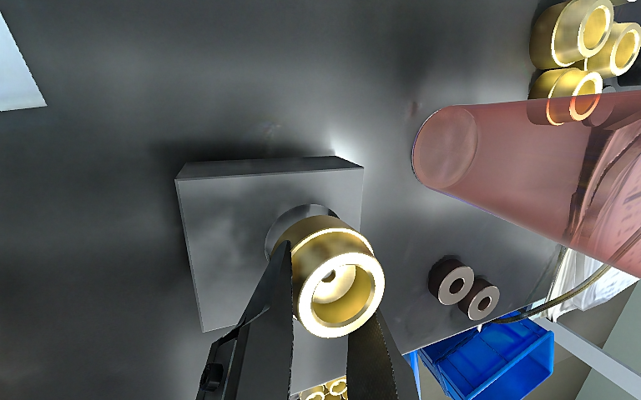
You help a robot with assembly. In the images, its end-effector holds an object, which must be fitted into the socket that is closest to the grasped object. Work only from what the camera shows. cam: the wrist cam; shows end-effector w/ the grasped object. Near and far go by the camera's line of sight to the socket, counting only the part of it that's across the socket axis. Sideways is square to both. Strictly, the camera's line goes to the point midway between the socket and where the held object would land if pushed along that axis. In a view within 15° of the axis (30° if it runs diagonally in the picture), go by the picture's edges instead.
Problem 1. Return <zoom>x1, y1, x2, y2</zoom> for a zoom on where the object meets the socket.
<zoom>220, 160, 380, 320</zoom>
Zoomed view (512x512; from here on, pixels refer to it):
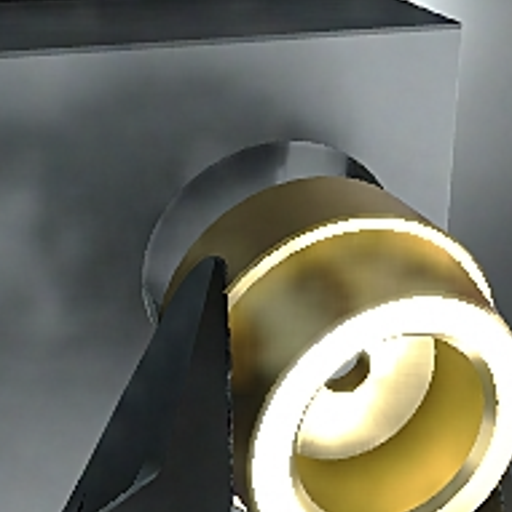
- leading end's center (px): [306, 317]
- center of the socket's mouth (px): [277, 265]
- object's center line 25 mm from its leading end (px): [390, 426]
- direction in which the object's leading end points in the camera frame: [-0.37, -0.25, 0.89]
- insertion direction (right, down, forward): [-0.34, -0.32, 0.89]
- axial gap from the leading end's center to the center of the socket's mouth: 19.2 mm
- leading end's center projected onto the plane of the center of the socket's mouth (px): [266, 252]
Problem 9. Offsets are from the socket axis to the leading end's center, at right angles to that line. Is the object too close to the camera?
Yes.
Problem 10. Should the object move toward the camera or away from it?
away
